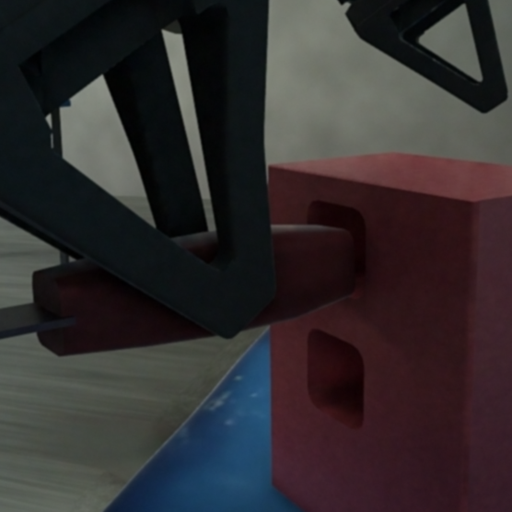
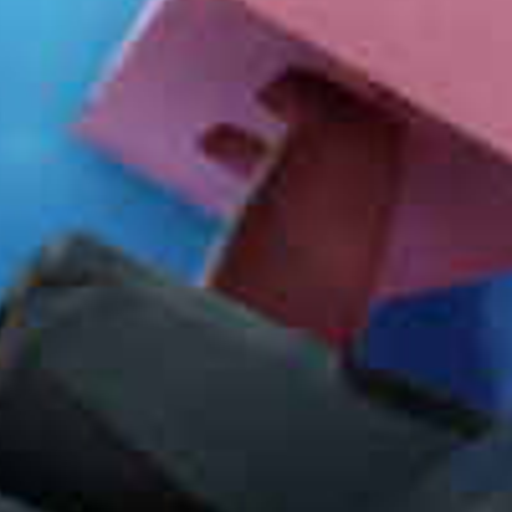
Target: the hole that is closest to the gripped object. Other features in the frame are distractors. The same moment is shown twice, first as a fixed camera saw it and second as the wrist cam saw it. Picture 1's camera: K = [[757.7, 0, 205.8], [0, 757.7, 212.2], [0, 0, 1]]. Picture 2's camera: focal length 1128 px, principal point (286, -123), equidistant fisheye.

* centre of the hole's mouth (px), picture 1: (334, 248)
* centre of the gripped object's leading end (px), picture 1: (330, 260)
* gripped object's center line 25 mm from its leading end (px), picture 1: (242, 276)
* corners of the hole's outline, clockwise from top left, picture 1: (306, 197), (366, 210), (365, 303), (307, 281)
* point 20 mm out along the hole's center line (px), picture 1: (264, 260)
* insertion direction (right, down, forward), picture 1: [0.87, -0.11, 0.47]
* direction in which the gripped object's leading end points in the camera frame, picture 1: [0.85, -0.11, 0.52]
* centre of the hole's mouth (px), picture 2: (340, 121)
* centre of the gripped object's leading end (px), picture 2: (341, 151)
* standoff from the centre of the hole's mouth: 3 mm
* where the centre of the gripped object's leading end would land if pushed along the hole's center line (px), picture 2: (350, 132)
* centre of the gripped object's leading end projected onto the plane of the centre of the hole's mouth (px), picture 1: (341, 258)
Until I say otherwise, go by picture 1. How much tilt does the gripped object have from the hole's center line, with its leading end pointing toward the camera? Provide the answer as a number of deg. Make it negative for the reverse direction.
-3
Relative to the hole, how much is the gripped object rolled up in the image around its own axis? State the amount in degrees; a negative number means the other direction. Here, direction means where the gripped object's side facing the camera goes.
+4
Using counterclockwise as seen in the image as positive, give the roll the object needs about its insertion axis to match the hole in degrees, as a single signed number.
-4
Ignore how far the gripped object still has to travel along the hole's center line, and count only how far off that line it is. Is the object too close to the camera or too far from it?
Too close
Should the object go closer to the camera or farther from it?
Farther
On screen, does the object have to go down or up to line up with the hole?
Up
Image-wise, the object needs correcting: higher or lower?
Higher
